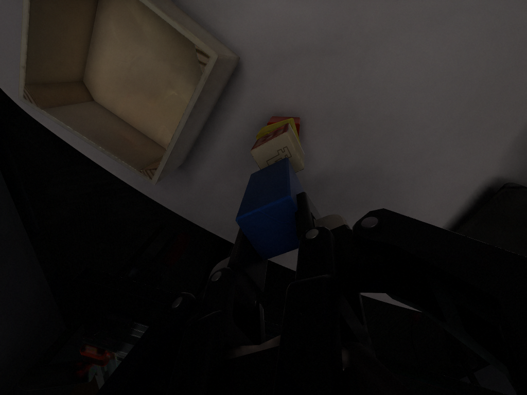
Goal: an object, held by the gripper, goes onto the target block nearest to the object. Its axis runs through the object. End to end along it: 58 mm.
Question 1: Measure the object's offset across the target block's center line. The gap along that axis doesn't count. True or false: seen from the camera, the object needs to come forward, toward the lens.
True
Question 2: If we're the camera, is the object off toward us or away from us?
away from us
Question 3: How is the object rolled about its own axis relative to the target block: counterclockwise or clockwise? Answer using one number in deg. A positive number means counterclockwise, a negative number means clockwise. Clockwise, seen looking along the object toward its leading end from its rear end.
-1
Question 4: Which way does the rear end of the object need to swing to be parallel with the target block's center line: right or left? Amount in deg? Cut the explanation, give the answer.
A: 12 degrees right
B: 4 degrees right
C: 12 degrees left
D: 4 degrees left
D
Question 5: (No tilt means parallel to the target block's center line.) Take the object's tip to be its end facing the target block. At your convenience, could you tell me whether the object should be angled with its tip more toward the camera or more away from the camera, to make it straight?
Toward
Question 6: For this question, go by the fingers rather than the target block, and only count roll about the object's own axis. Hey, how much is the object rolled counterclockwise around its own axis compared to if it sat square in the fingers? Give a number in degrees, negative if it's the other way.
-3
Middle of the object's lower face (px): (277, 183)
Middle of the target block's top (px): (277, 160)
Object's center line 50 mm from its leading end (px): (275, 222)
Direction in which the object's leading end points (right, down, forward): [0.08, -0.46, 0.89]
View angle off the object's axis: 24 degrees
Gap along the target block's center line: 7.1 mm
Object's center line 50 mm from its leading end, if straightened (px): (267, 226)
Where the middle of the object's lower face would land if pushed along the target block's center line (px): (278, 178)
